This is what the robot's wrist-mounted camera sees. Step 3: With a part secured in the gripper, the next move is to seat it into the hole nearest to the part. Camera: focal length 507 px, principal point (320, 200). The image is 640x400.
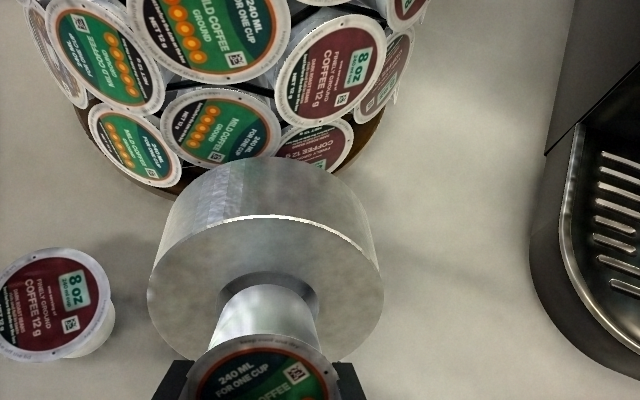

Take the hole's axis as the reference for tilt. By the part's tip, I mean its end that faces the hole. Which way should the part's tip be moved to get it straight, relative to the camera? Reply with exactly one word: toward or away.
toward
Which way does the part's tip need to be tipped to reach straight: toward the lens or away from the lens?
Toward the lens, by 16°.
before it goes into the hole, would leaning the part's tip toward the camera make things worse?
no
